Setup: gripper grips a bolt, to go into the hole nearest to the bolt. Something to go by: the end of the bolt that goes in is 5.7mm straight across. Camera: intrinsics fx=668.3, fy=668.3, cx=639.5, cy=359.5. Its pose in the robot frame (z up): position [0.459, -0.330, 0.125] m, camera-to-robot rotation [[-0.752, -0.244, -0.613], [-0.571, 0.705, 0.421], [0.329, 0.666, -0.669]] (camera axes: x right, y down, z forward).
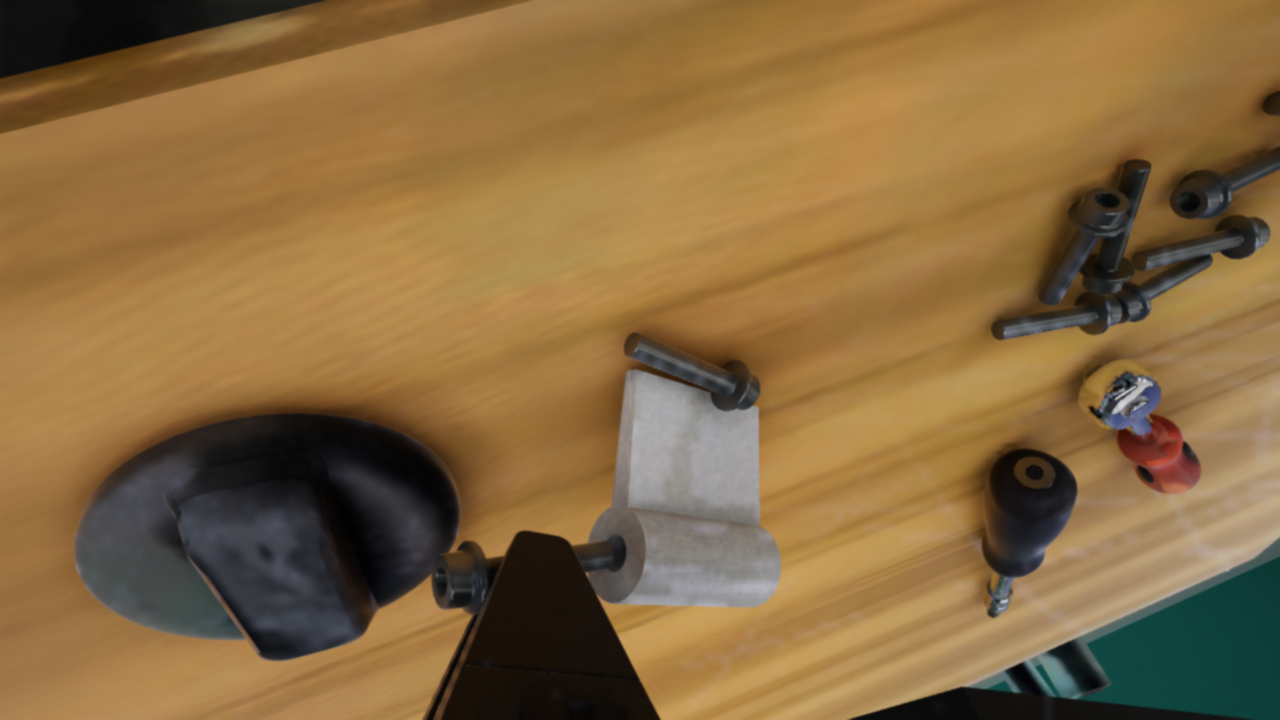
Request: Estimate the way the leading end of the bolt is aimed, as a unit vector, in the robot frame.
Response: [-0.98, -0.16, -0.13]
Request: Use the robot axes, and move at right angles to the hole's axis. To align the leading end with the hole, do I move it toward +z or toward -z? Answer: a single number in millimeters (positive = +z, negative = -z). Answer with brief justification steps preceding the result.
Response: Move toward the bottom of the picture ≈ -0.4 mm, along [0.00, 0.60, 0.80]
Move away from the viewer ≈ 0.1 mm, along [0.00, 0.80, -0.60]
z: -0.4 × 0.8 + 0.1 × -0.6 = -0.4 mm
=> -0.4
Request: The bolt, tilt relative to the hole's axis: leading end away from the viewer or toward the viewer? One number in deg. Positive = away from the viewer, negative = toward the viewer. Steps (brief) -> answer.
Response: If it were straight, the bolt would be seen about 52° from end-on
It's seen about 55° from end-on
Its back end leans 55 - 52 = 3° away from the viewer, so its leading end points toward the viewer
=> -3
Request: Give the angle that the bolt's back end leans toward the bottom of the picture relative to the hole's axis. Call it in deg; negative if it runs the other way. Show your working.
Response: Leading end at [607, 554]
30 mm back along its center line: [474, 576]
If it were straight, that would be at [480, 543]
The difference has a component of 33.3 px toward the bottom of the picture
At about 5.7 px/mm, that's 33.3 / 5.7 = 5.8 mm
Its back end leans asin(5.8 / 30) = 11° that way, so its leading end points toward the top of the picture
=> 11
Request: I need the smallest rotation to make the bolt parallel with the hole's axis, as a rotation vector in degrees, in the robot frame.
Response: [0, 7, -9]
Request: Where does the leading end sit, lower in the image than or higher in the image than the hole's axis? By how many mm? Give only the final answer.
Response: Lower, 0.4 mm
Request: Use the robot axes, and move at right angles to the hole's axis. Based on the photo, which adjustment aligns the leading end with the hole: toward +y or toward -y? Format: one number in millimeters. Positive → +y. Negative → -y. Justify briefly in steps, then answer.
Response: Move toward the bottom of the picture ≈ -0.4 mm, along [0.00, 0.60, 0.80]
Move away from the viewer ≈ 0.1 mm, along [0.00, 0.80, -0.60]
y: -0.4 × 0.6 + 0.1 × 0.8 = -0.2 mm
=> -0.2
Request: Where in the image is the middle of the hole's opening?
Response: [614, 553]
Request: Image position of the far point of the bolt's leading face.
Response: [599, 553]
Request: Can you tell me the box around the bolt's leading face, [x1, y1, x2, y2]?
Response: [599, 540, 615, 568]
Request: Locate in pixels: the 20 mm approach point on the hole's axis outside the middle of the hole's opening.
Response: [535, 546]
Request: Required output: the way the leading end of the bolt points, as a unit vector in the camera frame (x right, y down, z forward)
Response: [0.78, 0.04, 0.62]
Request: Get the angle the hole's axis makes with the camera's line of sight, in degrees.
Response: 51°
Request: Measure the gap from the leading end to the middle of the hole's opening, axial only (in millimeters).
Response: 2.1 mm
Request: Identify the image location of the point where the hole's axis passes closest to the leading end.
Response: [606, 552]
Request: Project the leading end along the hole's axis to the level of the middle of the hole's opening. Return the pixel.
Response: [614, 554]
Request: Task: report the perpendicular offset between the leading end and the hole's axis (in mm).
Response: 0.4 mm
